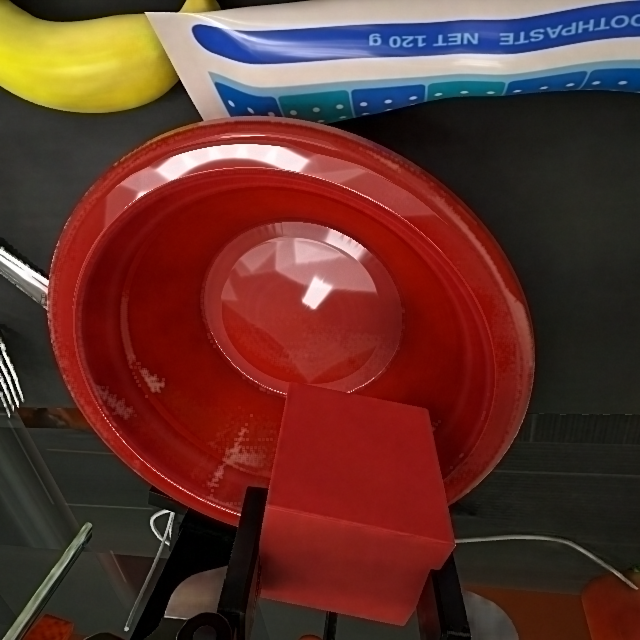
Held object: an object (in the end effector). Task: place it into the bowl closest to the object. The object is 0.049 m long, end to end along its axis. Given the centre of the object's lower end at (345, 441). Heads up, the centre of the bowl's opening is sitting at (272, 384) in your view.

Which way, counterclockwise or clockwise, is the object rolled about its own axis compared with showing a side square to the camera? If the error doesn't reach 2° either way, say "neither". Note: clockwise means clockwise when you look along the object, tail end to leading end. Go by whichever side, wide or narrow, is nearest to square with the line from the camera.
clockwise

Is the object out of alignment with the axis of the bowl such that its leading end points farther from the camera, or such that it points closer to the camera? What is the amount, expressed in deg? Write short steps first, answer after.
Leading end at (345, 441)
30 mm back along its center line: (343, 517)
If it were straight, that would be at (334, 511)
The difference has a component of 3.5 px farther from the camera
At about 2.22 px/mm, that's 3.5 / 2.22 = 1.6 mm
Its tail end leans asin(1.6 / 30) = 3° that way, so its leading end points closer to the camera
Answer: closer, 3°

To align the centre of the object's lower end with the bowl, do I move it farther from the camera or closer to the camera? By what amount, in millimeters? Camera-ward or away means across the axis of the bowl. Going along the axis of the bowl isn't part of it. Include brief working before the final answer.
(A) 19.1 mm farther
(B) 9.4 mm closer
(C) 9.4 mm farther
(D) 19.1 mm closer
Leading end at (345, 441), bowl at (272, 384)
Gap along the axis ≈ 7.1 mm
Pushed straight in, it lands at (347, 427)
Its miss has a component of 19.8 px farther from the camera
Scale that way ≈ 2.11 px/mm
Offset = 19.8 / 2.11 = 9.4 mm
Answer: B

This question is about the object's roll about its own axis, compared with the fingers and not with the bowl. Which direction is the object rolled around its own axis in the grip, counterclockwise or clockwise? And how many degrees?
clockwise, 8°

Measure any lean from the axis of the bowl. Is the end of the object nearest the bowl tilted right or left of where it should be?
left

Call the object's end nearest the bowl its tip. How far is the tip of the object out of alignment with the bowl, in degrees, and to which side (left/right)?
6 degrees, left
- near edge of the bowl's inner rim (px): (317, 180)
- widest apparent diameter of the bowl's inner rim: 423 px
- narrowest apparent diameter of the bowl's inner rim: 332 px
